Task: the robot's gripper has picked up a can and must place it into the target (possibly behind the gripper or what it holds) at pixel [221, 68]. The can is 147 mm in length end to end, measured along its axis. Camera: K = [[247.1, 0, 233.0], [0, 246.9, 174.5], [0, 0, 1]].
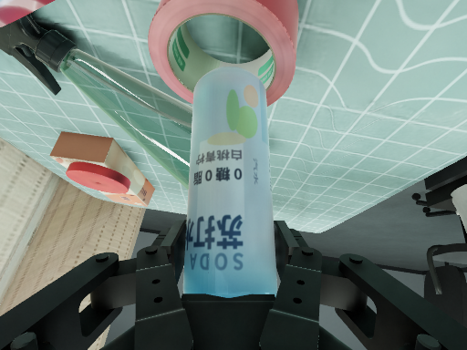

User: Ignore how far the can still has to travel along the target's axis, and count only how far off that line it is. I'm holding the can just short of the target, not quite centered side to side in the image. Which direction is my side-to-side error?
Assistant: Rightward.
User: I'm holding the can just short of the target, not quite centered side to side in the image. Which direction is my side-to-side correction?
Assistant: Leftward.
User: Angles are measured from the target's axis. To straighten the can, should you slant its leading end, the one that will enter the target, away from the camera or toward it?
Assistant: away
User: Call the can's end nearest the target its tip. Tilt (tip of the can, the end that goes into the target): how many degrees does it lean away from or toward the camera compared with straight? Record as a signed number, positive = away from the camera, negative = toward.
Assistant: -4°
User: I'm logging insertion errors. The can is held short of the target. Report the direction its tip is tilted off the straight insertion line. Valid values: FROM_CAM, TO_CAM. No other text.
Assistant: TO_CAM
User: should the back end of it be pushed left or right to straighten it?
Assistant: left
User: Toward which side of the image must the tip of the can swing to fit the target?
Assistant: Right
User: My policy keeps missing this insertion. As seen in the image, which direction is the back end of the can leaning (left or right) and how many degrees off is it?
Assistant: Right, 10 degrees
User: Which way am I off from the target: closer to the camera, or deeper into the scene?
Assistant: Deeper into the scene.
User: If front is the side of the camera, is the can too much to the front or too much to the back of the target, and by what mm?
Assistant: Too much to the back, 9.3 mm.
